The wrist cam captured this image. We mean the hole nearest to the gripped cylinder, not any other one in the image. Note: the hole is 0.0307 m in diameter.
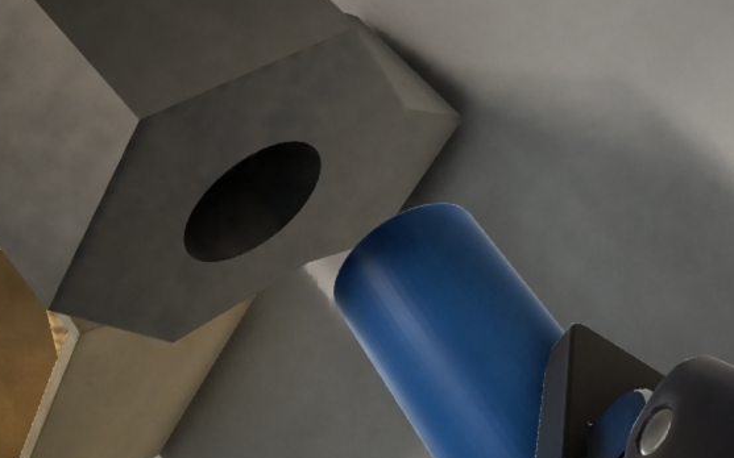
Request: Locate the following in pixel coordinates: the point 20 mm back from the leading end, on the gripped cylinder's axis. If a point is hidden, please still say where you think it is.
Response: (463, 343)
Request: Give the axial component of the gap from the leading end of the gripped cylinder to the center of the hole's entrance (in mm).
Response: 29.5
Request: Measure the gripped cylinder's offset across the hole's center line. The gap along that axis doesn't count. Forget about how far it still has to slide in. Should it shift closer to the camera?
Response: No
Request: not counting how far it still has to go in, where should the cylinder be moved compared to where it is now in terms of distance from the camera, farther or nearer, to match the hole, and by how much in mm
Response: farther, 3.2 mm
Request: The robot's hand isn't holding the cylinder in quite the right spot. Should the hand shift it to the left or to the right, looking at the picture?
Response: It should shift it to the left.
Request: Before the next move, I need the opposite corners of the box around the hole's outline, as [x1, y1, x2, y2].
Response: [184, 141, 321, 262]
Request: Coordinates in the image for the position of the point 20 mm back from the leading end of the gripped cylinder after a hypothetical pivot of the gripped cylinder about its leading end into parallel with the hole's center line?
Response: (479, 340)
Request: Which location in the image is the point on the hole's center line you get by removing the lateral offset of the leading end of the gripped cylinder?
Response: (354, 313)
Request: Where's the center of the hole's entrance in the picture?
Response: (255, 203)
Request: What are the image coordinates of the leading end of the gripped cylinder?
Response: (403, 260)
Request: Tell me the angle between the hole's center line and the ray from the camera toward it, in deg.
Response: 62
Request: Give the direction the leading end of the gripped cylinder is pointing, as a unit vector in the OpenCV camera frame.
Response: [-0.54, -0.69, 0.48]
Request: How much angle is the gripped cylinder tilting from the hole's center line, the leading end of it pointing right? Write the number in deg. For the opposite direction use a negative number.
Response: 7
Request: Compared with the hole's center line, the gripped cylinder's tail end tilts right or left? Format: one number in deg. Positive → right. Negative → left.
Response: -7
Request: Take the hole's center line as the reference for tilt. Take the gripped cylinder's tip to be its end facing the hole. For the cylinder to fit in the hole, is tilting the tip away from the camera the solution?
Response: No
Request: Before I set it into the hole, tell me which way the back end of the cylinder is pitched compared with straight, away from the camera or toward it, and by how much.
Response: Toward the camera by 12°
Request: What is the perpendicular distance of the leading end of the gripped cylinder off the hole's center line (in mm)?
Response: 13.3
